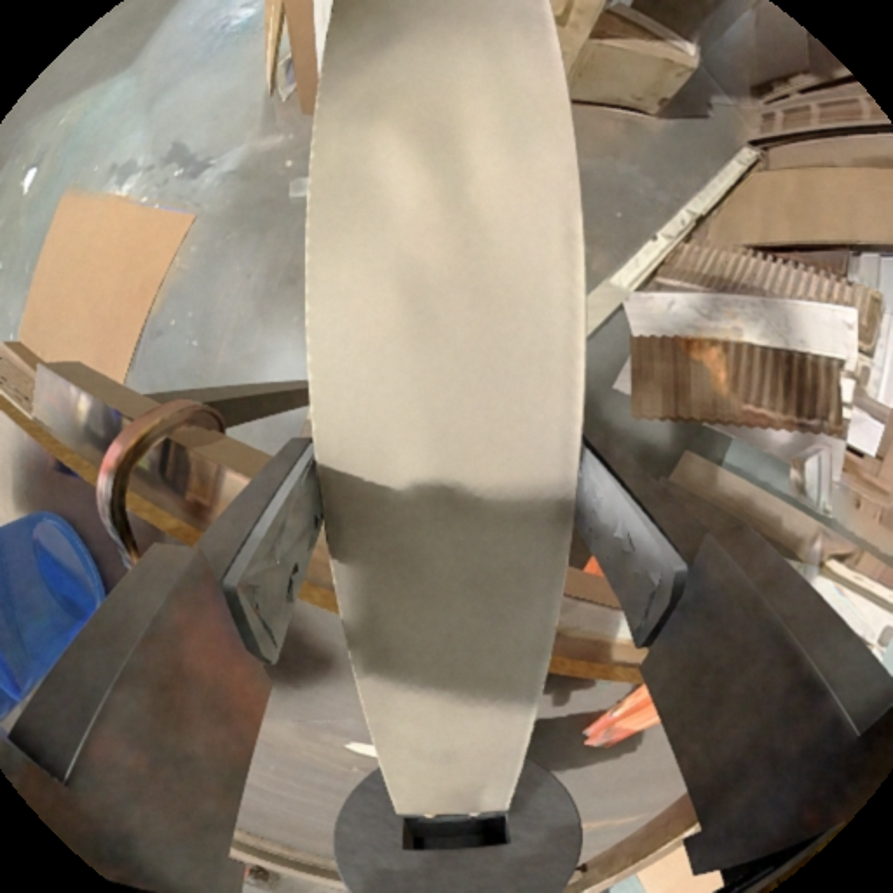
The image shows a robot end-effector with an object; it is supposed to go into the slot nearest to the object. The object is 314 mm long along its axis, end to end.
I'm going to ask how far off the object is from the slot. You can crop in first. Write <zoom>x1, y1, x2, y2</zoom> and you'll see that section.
<zoom>180, 453, 620, 893</zoom>
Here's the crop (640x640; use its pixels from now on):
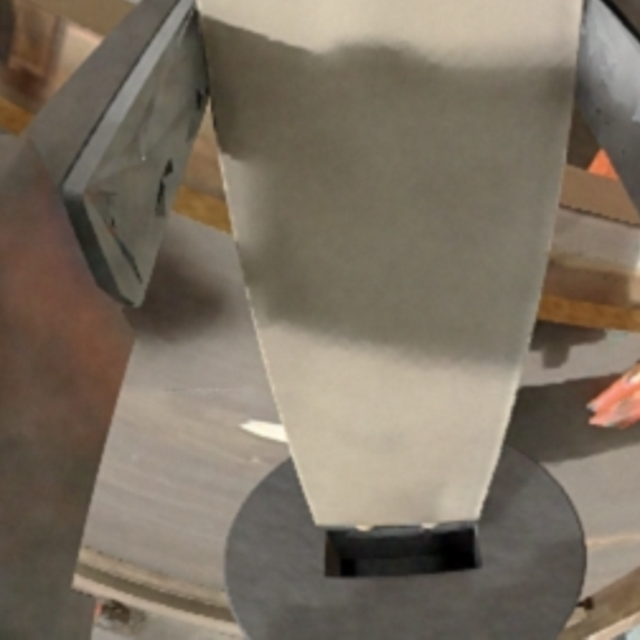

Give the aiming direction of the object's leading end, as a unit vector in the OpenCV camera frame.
[0.01, 0.96, 0.26]

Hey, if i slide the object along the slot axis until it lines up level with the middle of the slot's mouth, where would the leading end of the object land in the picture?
(401, 539)

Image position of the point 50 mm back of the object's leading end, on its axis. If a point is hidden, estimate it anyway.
(396, 457)

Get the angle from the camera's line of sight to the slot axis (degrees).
21°

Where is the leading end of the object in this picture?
(396, 519)

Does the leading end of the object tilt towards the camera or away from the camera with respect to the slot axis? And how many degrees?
Away, 5°

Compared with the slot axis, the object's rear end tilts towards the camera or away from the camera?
Towards

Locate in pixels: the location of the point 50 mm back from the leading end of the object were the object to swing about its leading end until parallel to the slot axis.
(379, 445)

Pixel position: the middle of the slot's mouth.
(401, 551)

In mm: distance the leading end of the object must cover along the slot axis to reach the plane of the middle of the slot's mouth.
Unclear at this size: probably 14 to 37 mm. A closer look would help.

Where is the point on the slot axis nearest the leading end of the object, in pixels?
(396, 532)

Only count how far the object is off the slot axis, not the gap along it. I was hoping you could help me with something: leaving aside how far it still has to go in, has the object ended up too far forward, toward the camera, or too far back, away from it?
back

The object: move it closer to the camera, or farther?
Closer

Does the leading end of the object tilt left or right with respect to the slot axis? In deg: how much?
Left, 4°

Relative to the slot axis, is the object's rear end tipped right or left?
Right
